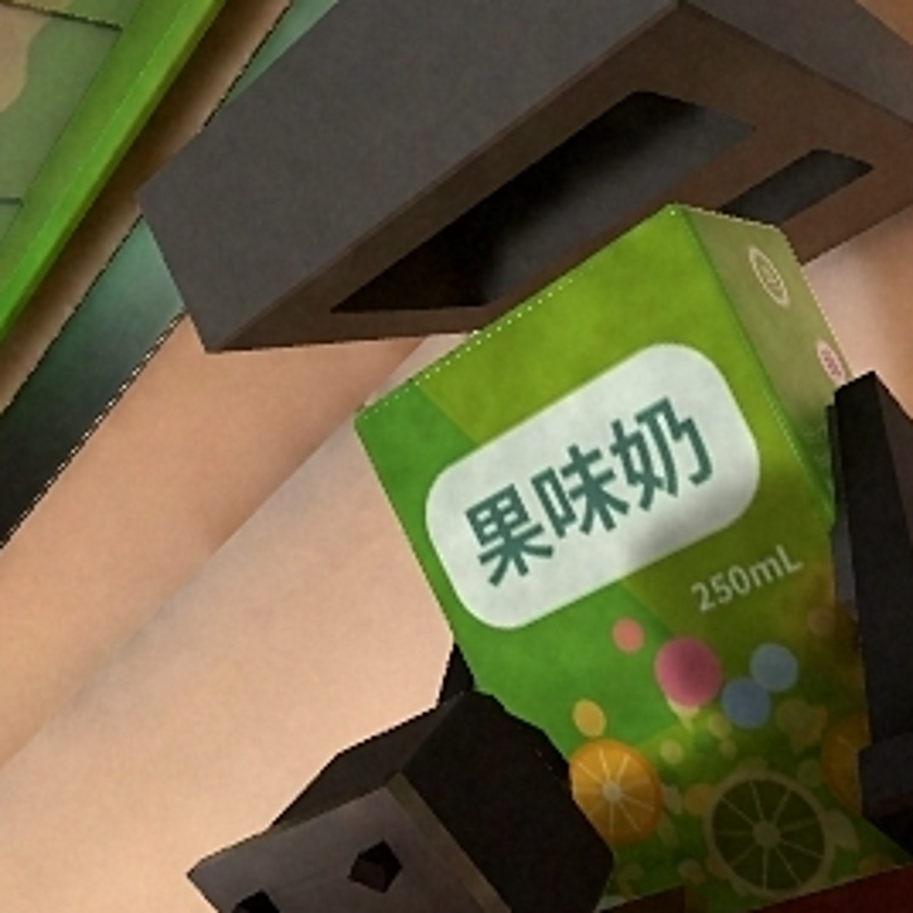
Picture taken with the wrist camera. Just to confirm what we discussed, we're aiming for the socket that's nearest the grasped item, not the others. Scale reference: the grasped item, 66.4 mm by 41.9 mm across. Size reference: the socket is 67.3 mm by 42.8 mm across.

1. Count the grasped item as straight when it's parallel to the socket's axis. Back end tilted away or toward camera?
toward

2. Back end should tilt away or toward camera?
away

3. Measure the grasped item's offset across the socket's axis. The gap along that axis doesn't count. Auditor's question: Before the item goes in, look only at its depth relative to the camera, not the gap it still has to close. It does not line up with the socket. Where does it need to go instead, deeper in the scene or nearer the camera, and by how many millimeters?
Deeper in the scene, 4.5 mm

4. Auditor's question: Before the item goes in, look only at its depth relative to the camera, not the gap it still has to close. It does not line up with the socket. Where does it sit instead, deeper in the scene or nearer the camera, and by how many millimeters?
Nearer the camera, 4.5 mm

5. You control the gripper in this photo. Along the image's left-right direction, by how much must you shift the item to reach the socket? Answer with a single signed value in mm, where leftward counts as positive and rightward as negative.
-3.4 mm

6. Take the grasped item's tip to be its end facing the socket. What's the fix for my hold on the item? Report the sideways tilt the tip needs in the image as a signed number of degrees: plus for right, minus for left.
1.5°
